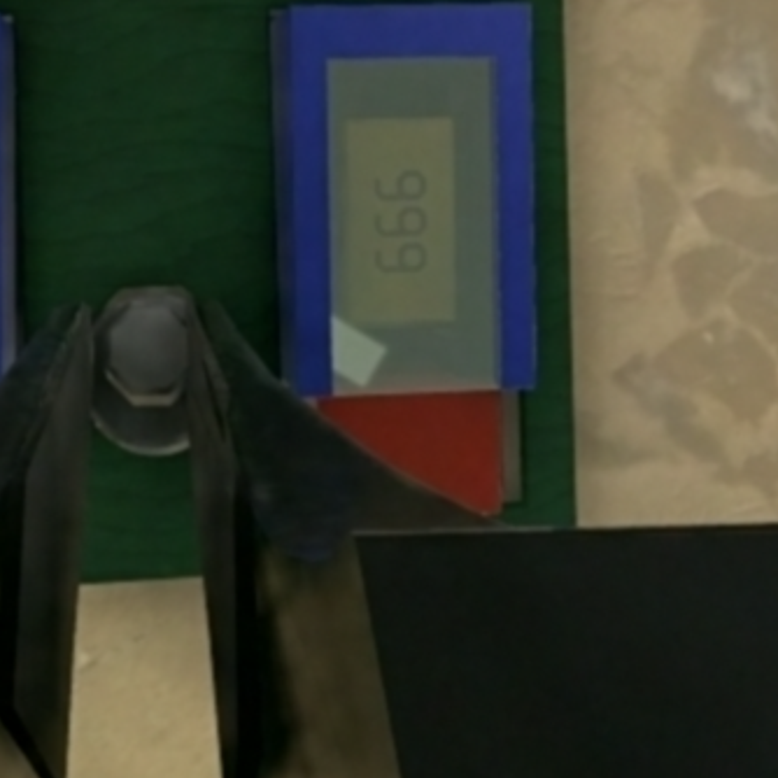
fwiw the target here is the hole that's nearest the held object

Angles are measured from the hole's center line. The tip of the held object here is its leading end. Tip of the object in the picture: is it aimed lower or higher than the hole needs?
lower
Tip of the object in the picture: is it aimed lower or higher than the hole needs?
lower
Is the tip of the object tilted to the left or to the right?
The tip is tilted to the right.
